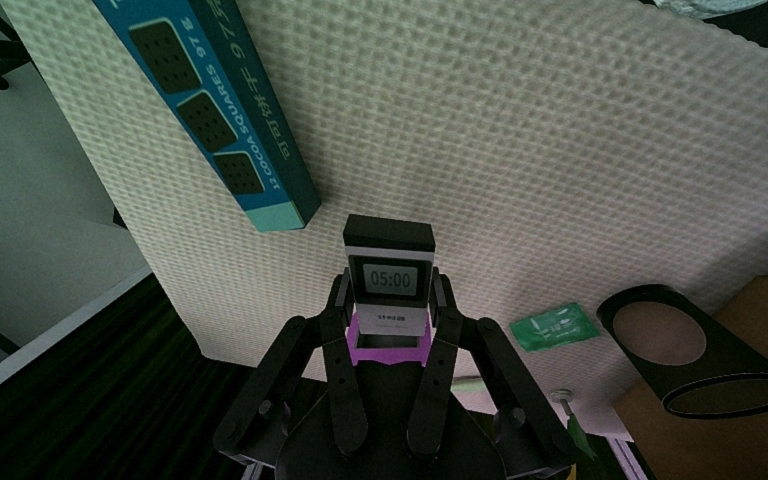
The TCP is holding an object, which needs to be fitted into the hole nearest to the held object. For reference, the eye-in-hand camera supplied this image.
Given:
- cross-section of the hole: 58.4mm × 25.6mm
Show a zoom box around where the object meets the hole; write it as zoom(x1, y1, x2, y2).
zoom(250, 180, 450, 380)
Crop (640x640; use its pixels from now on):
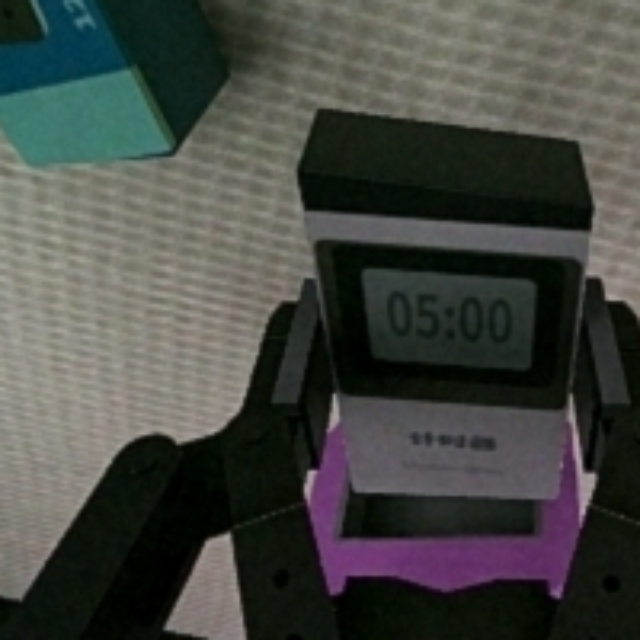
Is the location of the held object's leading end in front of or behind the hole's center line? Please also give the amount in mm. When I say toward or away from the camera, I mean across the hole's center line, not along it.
In front, 10.4 mm
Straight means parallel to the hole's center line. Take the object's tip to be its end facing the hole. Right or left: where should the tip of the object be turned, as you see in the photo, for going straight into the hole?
right
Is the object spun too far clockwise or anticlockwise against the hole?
anticlockwise
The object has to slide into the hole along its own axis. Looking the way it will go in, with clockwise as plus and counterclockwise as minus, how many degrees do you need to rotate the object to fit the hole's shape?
+2°
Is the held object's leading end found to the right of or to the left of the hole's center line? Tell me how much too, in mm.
Right, 7.9 mm
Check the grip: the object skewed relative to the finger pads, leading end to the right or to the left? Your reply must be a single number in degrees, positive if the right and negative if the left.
-2
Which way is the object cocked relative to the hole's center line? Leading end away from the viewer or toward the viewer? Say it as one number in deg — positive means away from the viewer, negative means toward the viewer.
5
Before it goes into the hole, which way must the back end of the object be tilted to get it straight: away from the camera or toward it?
The back end must be tilted 5° away from the camera.
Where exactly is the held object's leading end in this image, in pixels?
(455, 460)
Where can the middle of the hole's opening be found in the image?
(437, 496)
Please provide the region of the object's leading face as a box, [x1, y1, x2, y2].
[352, 422, 557, 501]
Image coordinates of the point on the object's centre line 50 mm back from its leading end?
(459, 335)
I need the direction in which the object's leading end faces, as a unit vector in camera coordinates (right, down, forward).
[0.00, 0.80, 0.60]
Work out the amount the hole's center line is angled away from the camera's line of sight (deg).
34°
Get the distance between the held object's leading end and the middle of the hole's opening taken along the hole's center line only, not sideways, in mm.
28.1 mm
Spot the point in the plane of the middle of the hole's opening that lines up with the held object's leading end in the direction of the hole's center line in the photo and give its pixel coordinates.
(472, 517)
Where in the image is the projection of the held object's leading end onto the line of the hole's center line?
(419, 439)
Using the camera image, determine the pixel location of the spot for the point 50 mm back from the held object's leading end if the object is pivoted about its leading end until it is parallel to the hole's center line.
(417, 332)
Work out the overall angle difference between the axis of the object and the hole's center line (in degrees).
12°
